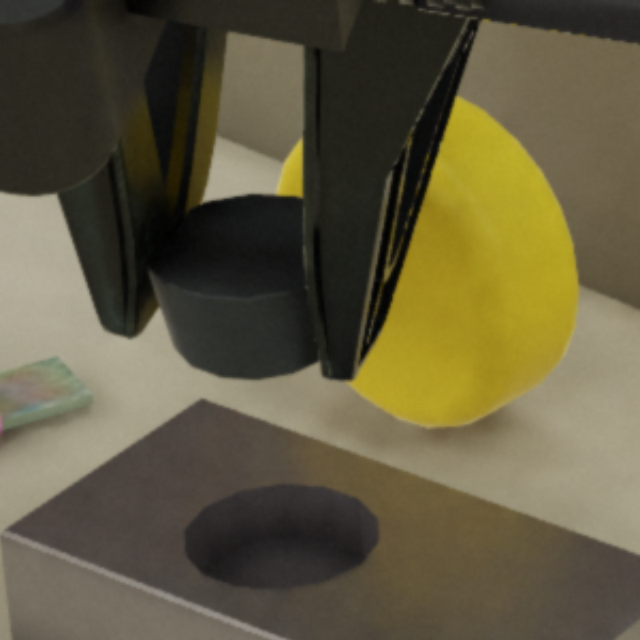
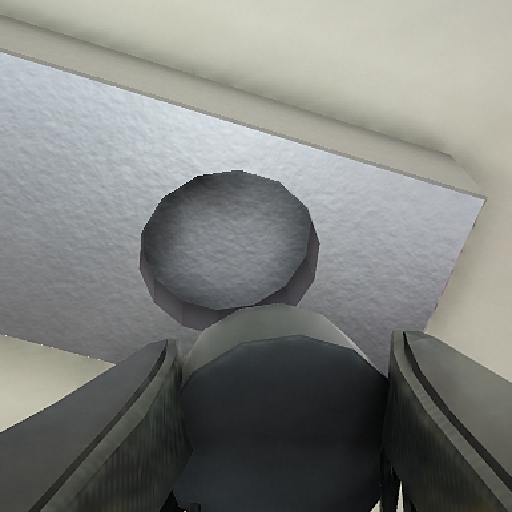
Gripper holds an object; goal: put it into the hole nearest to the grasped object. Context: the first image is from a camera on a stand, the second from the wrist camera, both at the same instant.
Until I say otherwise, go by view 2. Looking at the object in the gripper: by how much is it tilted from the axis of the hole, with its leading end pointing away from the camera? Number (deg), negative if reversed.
1
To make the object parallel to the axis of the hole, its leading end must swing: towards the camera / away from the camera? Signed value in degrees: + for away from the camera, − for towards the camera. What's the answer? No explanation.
-1
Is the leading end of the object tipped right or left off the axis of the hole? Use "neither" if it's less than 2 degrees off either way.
neither
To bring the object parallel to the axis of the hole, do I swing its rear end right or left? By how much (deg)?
0 degrees
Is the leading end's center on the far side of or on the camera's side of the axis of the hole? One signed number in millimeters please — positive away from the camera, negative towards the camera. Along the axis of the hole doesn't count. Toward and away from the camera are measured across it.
4.4
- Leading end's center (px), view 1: [258, 340]
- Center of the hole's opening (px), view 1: [281, 535]
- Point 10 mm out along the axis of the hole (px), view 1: [274, 458]
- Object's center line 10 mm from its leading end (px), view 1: [251, 260]
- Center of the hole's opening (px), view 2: [229, 256]
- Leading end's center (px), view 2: [269, 381]
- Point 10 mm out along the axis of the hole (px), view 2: [235, 293]
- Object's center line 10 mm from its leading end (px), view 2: [281, 436]
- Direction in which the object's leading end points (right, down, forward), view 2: [-0.04, -0.38, 0.92]
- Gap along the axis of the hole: 22.2 mm
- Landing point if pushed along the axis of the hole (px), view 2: [249, 285]
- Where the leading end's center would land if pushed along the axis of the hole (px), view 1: [273, 514]
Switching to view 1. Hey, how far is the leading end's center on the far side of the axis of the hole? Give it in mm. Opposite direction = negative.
4.7
